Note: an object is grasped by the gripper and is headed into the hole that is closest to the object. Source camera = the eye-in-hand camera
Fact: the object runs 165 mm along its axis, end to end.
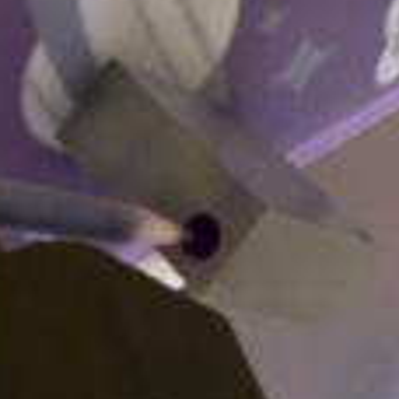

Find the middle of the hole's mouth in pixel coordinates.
(200, 236)
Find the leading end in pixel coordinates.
(192, 236)
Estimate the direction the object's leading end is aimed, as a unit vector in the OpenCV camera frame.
[0.52, 0.25, 0.82]
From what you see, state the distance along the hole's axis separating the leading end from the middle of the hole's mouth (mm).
2.9
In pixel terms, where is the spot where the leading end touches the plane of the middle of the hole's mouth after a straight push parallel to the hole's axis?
(200, 239)
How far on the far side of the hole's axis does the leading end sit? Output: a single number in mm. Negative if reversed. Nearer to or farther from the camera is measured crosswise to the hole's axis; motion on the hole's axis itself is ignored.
-0.2
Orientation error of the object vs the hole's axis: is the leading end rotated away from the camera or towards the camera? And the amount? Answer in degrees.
7.2° away
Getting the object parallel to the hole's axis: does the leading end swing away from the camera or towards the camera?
towards
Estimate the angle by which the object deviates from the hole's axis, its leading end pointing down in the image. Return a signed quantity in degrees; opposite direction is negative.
-2.9
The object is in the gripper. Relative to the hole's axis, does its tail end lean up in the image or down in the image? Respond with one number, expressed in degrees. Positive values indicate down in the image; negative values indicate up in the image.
2.9
